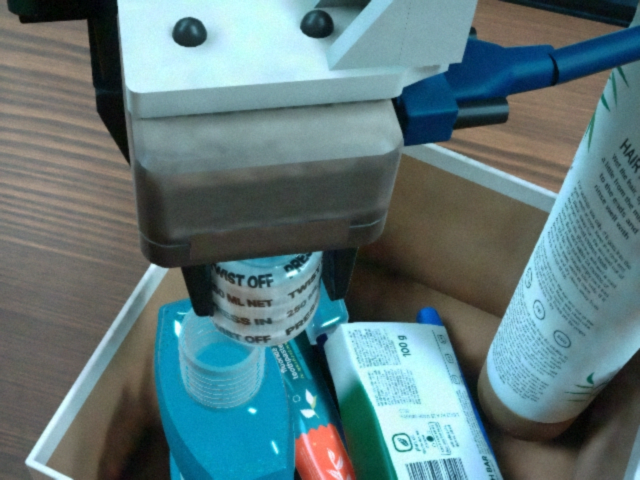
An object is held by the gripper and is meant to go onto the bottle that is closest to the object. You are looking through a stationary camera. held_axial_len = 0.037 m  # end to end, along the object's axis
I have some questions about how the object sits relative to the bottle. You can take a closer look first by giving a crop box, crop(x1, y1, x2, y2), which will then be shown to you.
crop(110, 200, 360, 450)
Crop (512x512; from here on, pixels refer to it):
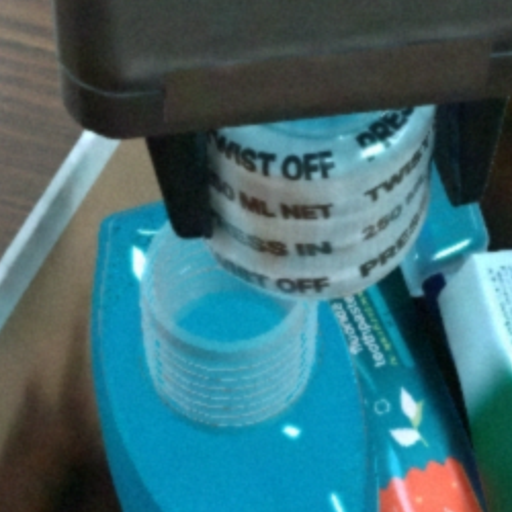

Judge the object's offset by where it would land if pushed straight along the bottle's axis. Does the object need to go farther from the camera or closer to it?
Closer to the camera, by 9.0 mm.

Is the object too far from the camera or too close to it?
Too far from the camera, by 9.0 mm.

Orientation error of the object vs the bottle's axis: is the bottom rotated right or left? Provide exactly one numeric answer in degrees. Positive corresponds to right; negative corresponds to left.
-0.1

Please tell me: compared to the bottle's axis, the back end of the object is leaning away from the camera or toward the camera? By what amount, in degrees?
0.0°
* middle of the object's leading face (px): (308, 205)
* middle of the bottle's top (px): (228, 272)
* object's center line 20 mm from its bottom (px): (312, 130)
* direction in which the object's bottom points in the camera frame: [-0.08, 0.53, 0.84]
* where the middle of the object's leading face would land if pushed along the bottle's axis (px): (308, 215)
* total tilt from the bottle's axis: 0.1°
